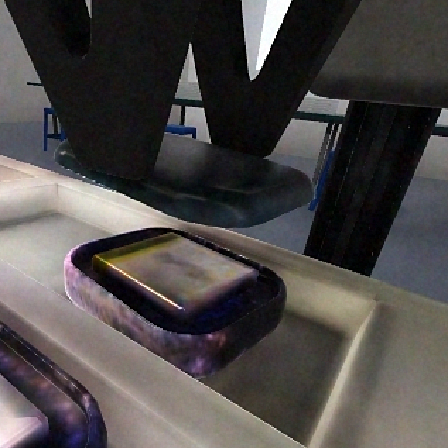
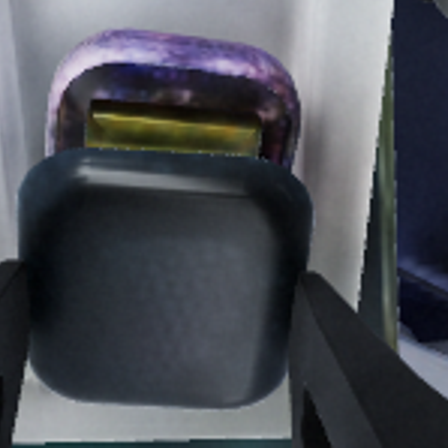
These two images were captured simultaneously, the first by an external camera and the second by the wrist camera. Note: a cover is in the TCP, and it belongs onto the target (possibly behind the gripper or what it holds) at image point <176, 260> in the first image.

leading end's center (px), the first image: (184, 174)
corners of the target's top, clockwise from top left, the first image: (89, 253), (171, 229), (262, 267), (183, 310)
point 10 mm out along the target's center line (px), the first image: (179, 219)
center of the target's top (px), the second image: (167, 198)
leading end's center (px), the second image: (162, 285)
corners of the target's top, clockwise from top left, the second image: (85, 110), (264, 126), (240, 277), (77, 264)
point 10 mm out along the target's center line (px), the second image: (164, 240)
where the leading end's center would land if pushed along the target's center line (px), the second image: (167, 199)
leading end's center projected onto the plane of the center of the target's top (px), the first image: (176, 260)
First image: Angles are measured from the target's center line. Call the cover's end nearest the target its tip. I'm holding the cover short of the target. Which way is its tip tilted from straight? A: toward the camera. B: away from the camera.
B
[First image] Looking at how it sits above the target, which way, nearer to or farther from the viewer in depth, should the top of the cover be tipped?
Away from the viewer
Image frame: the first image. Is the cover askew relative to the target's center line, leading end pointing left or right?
left
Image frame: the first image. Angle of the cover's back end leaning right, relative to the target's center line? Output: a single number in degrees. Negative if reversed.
3
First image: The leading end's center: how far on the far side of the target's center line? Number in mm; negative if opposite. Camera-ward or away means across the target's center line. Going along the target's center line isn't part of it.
0.1
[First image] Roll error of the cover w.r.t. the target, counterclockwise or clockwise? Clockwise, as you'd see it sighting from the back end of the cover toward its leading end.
counterclockwise
